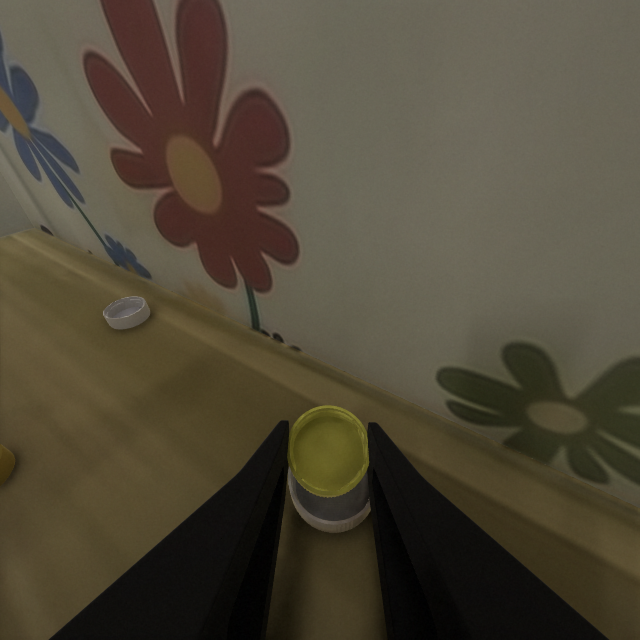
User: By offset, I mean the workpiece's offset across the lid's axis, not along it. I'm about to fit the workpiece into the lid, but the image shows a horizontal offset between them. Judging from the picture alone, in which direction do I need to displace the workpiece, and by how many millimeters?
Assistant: Right, 1.9 mm.
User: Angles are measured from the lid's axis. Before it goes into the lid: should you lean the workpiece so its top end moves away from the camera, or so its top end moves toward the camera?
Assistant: away
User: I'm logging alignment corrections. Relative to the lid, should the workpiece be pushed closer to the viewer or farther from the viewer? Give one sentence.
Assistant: It should be pushed farther from the viewer.
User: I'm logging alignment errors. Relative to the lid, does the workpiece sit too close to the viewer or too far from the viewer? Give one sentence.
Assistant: It sits too close to the viewer.
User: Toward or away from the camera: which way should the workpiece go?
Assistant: Away from the camera
